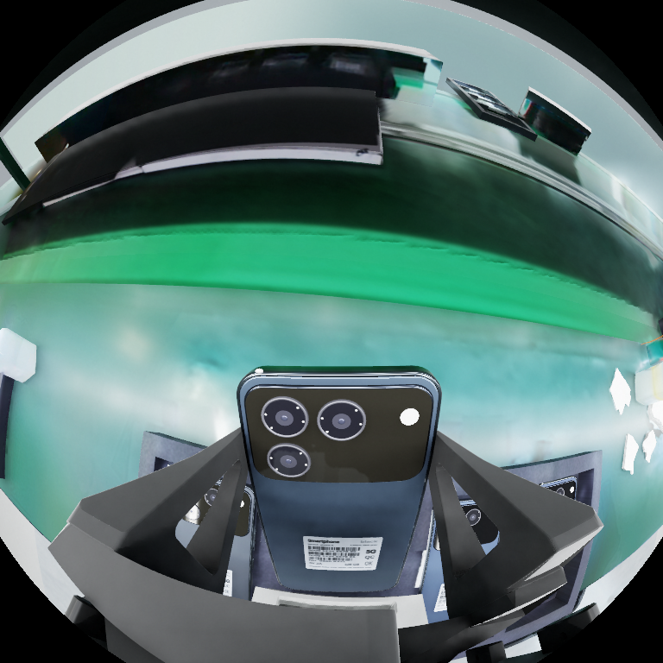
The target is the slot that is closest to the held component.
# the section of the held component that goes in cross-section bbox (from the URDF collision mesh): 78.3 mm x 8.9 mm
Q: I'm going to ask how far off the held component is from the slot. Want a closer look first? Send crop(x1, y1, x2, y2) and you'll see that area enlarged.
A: crop(190, 283, 570, 663)
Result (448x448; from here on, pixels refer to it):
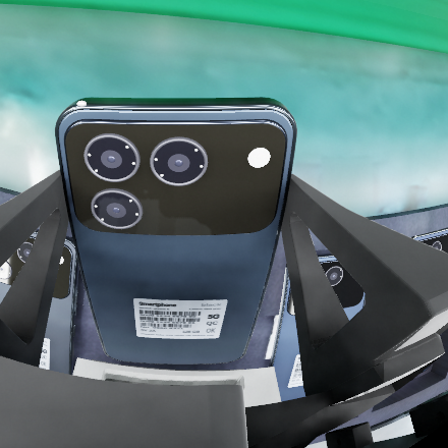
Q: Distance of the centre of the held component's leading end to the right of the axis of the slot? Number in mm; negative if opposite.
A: -4.1
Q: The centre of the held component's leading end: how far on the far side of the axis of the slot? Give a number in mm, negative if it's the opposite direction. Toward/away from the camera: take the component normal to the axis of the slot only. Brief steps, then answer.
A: Leading end at (175, 359), slot at (174, 383)
Gap along the axis ≈ 7.3 mm
Pushed straight in, it lands at (174, 363)
Its miss has a component of 19.3 px to the far side
Scale that way ≈ 1.39 px/mm
Offset = 19.3 / 1.39 = 13.9 mm
So: 13.9
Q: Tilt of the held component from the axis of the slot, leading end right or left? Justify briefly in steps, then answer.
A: Leading end at (175, 359)
50 mm back along its center line: (175, 318)
If it were straight, that would be at (188, 320)
The difference has a component of 12.7 px left
At about 2.11 px/mm, that's 12.7 / 2.11 = 6.0 mm
Its back end leans asin(6.0 / 50) = 7° that way, so its leading end points right
So: right
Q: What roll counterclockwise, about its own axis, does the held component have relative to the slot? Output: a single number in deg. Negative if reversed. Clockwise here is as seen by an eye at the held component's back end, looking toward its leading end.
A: 0
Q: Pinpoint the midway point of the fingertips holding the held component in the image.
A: (176, 188)
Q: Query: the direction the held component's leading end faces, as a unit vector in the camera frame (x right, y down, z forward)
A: [0.02, 0.99, 0.17]
